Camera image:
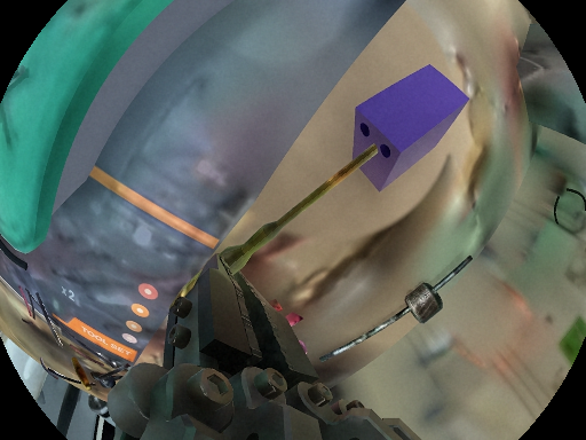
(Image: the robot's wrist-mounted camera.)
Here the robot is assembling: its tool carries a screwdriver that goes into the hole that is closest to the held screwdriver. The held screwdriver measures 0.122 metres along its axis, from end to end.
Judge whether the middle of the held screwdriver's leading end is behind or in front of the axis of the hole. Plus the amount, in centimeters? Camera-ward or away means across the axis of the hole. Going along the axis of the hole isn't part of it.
0.18 cm in front
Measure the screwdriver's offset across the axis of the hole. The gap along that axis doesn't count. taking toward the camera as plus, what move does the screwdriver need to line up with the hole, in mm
-1.8 mm
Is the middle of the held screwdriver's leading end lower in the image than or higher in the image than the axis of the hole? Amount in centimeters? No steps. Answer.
0.29 cm higher
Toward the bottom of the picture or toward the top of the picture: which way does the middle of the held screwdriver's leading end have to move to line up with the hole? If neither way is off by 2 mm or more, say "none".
Down
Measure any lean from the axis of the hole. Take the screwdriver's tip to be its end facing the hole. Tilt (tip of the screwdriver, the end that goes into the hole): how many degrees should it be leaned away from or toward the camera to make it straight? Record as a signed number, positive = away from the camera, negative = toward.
7°
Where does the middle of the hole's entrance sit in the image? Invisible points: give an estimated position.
(385, 151)
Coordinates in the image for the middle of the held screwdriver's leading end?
(375, 148)
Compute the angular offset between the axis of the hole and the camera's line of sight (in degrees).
64
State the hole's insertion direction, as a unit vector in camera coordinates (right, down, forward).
[0.80, -0.59, -0.08]
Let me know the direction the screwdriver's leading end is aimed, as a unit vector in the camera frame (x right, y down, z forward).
[0.77, -0.60, -0.20]
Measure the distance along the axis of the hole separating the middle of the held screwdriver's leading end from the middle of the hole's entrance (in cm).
0.33
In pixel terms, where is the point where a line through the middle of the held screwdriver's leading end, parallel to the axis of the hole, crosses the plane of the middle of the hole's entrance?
(382, 143)
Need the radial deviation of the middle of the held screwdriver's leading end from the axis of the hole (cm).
0.34
